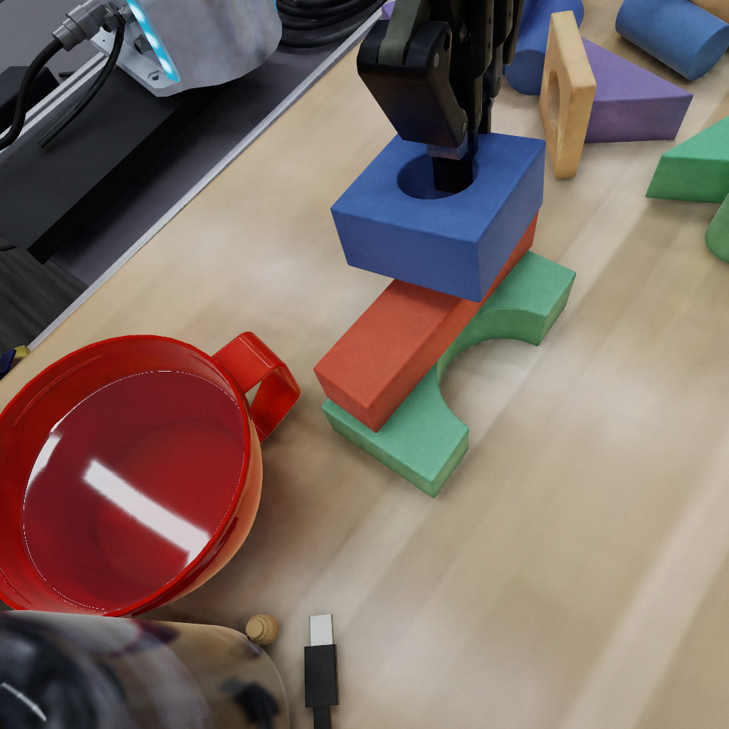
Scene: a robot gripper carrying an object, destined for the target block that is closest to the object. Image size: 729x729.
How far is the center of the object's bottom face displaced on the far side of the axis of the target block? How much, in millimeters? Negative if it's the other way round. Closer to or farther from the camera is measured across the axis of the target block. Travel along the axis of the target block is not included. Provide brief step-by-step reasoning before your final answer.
Leading end at (444,234), target block at (432,281)
Gap along the axis ≈ 11.4 mm
Pushed straight on, it lands at (445,248)
Its miss has a component of 31.9 px away from the camera
Scale that way ≈ 1.55 px/mm
Offset = 31.9 / 1.55 = 20.6 mm
Answer: +20.6

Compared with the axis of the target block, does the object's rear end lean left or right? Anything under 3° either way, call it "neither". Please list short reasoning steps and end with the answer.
Leading end at (444,234)
30 mm back along its center line: (439,185)
If it were straight, that would be at (444,193)
The difference has a component of 4.4 px left
At about 2.14 px/mm, that's 4.4 / 2.14 = 2.1 mm
Its rear end leans asin(2.1 / 30) = 4° that way, so its leading end points right
Answer: left

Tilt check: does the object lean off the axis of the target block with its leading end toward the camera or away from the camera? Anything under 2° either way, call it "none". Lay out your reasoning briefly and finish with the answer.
Leading end at (444,234)
30 mm back along its center line: (439,185)
If it were straight, that would be at (444,193)
The difference has a component of 9.1 px away from the camera
At about 1.61 px/mm, that's 9.1 / 1.61 = 5.7 mm
Its rear end leans asin(5.7 / 30) = 11° that way, so its leading end points toward the camera
Answer: toward

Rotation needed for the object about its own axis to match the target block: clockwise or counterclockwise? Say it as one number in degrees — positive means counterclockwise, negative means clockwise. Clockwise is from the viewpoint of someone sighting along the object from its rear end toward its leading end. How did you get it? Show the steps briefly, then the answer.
Across its leading end, its midline runs from (383,220) to (513,251)
Matched to the target block, that would run from (390,213) to (507,259)
So it's rolled about 9° counterclockwise
Answer: -9
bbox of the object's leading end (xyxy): [346, 179, 543, 304]
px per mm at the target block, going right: 1.9
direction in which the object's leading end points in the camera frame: [0.20, 0.60, 0.77]
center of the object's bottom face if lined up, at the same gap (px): (431,268)
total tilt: 12°
